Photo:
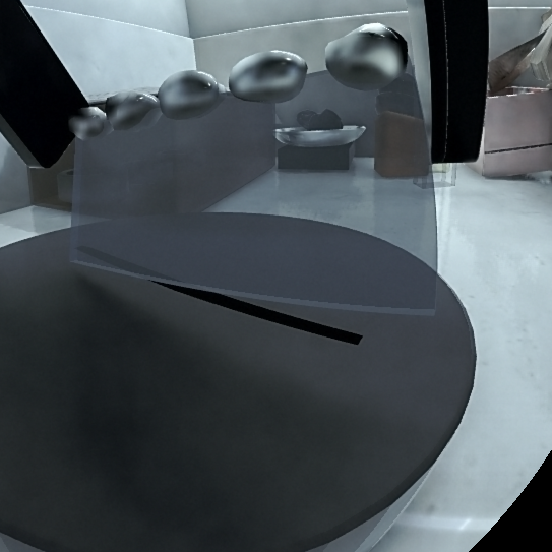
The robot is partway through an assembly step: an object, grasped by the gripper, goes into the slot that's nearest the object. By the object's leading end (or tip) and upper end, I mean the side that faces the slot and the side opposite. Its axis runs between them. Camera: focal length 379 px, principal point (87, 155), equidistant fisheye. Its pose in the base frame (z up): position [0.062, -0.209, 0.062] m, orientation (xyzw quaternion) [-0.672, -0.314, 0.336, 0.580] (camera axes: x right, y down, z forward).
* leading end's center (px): (196, 288)
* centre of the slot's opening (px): (180, 286)
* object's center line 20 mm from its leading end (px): (192, 168)
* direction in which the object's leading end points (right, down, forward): [0.05, 1.00, -0.08]
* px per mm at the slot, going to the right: 4.8
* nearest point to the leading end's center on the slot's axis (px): (180, 257)
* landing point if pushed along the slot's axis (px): (196, 321)
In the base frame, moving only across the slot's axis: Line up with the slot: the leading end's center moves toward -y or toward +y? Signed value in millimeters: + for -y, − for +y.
-9.0
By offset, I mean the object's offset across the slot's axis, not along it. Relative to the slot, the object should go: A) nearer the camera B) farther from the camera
B
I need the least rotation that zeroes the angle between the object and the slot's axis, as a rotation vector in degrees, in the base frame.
[8, 7, 0]
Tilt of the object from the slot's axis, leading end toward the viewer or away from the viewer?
toward
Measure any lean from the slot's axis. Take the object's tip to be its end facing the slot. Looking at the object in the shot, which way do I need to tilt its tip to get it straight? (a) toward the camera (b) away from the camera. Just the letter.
b
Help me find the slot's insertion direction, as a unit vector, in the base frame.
[0.00, 0.00, -1.00]
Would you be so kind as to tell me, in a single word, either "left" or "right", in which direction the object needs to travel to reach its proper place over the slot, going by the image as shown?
left
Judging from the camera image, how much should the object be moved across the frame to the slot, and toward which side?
3.0 mm toward the left
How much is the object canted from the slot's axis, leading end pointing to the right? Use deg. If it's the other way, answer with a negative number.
+0.4
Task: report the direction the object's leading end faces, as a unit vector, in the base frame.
[0.12, -0.13, -0.98]
